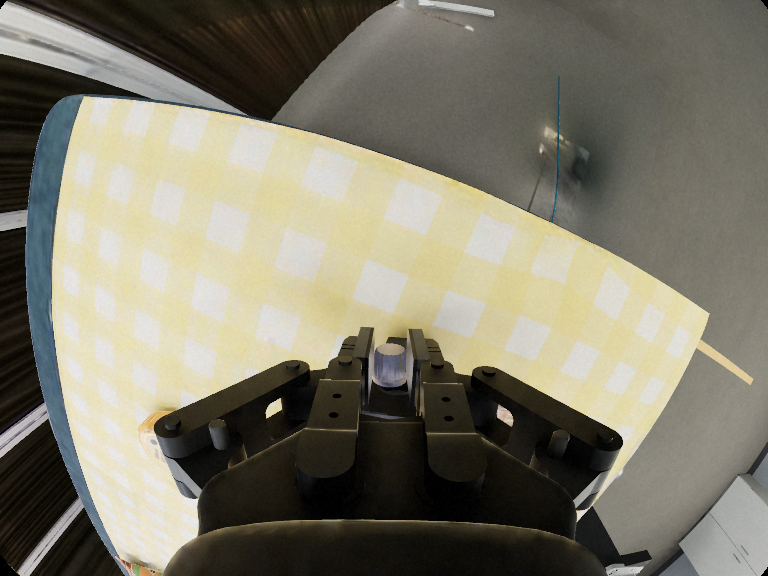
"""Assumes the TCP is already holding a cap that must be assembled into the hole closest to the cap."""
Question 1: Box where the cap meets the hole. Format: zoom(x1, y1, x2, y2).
zoom(340, 330, 440, 430)
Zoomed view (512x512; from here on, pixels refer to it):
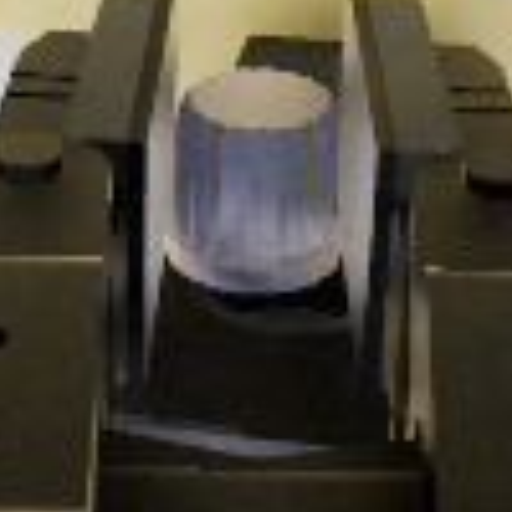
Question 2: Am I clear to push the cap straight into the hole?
No. Move the cap 3.9 mm to the right and 1.8 mm toward the viewer. Then slide it straight in.
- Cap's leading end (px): [253, 248]
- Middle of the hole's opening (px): [293, 273]
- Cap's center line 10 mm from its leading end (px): [257, 157]
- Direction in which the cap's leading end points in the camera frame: [-0.03, 0.97, 0.25]
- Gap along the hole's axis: 1.7 mm
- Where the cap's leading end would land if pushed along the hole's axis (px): [253, 263]
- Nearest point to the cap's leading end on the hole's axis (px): [294, 258]
